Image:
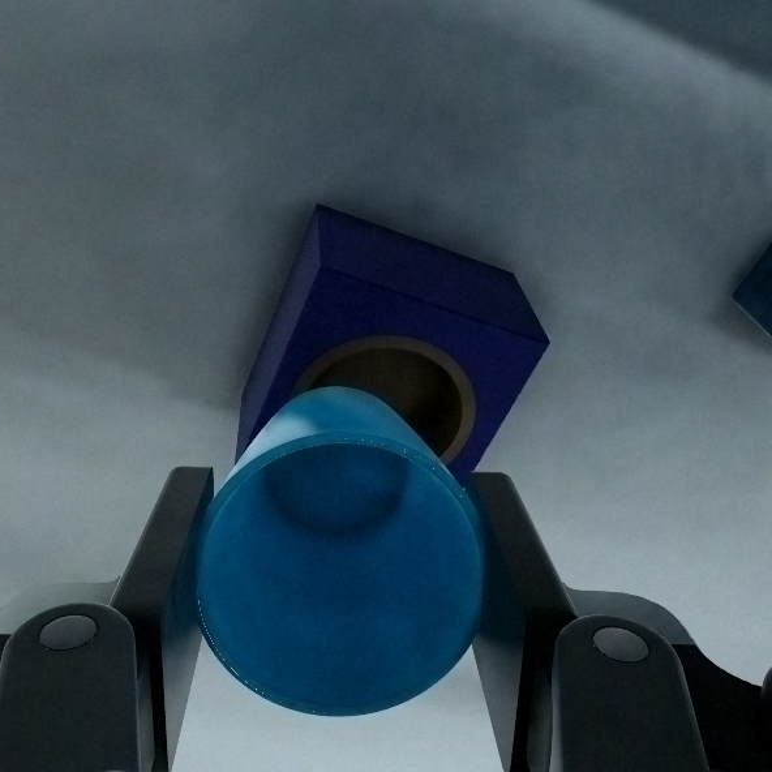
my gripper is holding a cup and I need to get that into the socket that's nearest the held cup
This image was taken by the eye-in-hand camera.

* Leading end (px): [335, 461]
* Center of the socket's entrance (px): [381, 417]
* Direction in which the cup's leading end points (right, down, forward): [-0.04, -0.16, 0.99]
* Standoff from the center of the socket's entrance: 14.4 mm
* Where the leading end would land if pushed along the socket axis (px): [333, 418]
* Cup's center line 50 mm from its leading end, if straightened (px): [349, 679]
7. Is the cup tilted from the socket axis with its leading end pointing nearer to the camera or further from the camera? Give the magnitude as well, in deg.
Further, 22 deg
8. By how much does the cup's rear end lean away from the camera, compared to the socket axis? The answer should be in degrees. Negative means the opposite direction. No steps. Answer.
-22
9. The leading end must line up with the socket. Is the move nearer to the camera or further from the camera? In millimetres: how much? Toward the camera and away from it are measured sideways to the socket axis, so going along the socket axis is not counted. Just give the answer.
Further, 1.0 mm
